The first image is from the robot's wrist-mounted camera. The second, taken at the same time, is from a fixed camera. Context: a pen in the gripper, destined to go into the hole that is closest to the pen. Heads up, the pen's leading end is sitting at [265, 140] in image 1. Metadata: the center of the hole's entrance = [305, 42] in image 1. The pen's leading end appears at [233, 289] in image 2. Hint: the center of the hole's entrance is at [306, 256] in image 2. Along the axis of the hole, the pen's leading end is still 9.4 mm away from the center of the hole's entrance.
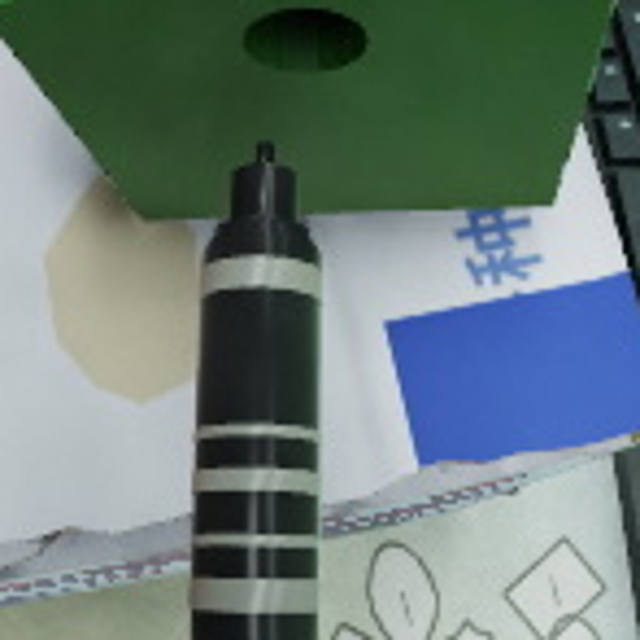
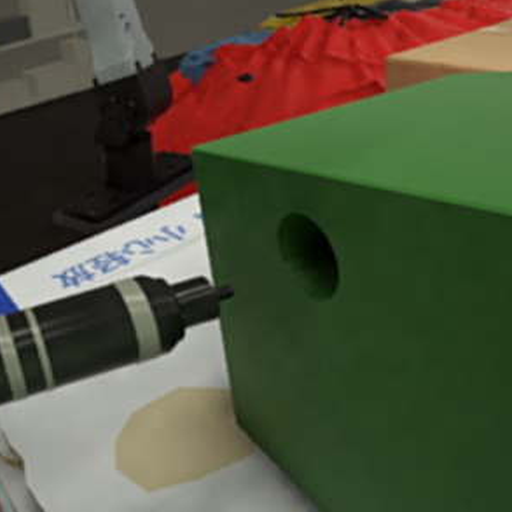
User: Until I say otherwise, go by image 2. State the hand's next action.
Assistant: Move the pen 2 mm toward the top of the picture and 6 mm nearer to the camera. Then push it straight in.
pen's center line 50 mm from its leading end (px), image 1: [255, 629]
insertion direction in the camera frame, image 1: [0.01, -0.97, 0.23]
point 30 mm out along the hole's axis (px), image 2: [112, 315]
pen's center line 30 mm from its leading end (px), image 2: [48, 346]
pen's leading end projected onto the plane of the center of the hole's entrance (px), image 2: [289, 272]
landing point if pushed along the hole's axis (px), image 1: [267, 64]
